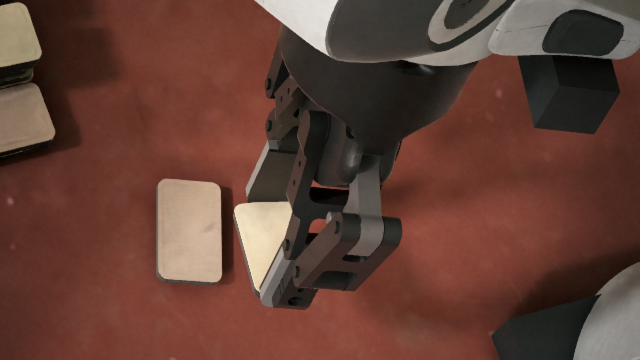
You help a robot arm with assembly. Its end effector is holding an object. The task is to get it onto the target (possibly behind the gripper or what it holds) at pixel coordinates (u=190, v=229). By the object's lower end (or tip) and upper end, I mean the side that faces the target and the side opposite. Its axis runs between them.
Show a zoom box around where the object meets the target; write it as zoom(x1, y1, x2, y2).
zoom(130, 80, 410, 360)
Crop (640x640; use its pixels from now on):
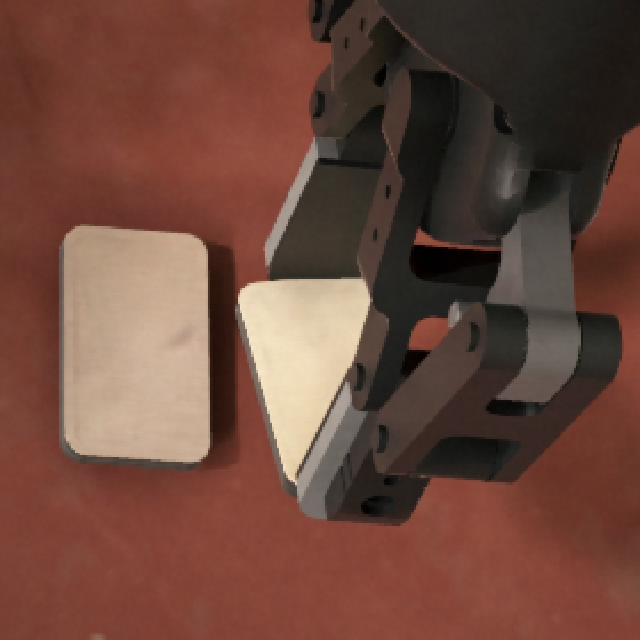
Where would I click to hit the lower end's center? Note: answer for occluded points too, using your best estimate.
[332, 392]
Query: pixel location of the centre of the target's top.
[137, 342]
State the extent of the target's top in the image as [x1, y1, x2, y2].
[63, 221, 212, 464]
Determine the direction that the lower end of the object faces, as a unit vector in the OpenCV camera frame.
[-0.14, 0.62, 0.77]
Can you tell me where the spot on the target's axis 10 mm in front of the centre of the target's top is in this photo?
[149, 323]
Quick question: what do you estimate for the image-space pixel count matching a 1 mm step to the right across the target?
5.1
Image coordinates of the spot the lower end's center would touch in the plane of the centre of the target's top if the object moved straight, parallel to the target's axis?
[287, 454]
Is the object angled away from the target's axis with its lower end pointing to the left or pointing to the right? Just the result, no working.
right
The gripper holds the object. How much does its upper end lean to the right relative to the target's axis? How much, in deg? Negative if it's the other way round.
-7
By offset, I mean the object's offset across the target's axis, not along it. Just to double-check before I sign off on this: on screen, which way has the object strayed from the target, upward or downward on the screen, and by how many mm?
Downward, 19.9 mm
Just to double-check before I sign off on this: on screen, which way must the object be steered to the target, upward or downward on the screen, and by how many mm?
Upward, 19.9 mm
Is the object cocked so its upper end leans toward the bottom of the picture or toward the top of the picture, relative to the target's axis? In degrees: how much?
up, 15°
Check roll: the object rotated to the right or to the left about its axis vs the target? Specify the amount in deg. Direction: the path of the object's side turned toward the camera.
right, 9°
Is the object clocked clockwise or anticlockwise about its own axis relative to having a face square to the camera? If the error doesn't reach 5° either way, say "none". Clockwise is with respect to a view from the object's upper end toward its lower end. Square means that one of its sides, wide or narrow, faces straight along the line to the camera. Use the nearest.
anticlockwise
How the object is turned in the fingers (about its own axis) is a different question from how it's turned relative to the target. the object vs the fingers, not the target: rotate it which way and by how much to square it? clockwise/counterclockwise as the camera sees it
clockwise, 6°
